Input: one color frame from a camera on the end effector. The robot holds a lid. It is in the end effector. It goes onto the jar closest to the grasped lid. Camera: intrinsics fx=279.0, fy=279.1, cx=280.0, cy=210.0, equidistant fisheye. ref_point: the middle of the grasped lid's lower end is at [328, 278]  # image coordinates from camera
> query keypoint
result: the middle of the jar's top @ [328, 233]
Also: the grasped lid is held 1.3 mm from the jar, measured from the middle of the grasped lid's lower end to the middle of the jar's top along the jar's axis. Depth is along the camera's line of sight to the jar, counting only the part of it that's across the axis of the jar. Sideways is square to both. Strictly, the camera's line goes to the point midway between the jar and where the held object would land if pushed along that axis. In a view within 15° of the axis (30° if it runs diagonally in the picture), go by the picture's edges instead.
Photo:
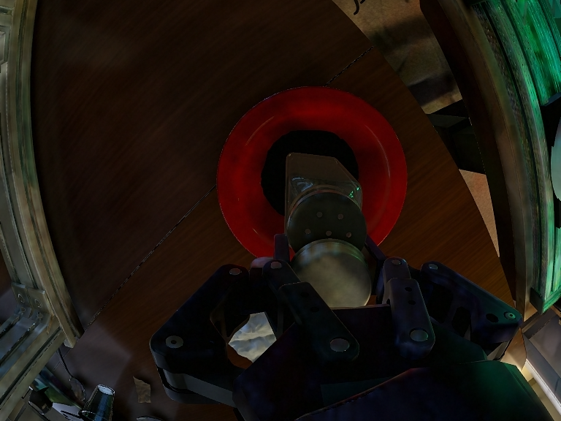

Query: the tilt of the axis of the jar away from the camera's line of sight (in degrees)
26
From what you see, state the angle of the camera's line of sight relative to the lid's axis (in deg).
34
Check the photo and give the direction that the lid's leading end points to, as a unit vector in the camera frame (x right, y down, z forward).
[-0.02, -0.31, 0.95]
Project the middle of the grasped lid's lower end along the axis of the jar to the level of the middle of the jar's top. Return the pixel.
[328, 276]
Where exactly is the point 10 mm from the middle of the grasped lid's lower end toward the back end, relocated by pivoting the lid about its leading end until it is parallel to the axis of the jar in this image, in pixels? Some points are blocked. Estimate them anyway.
[331, 288]
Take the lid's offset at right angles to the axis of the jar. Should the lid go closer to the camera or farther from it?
Closer
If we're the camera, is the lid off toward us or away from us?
away from us
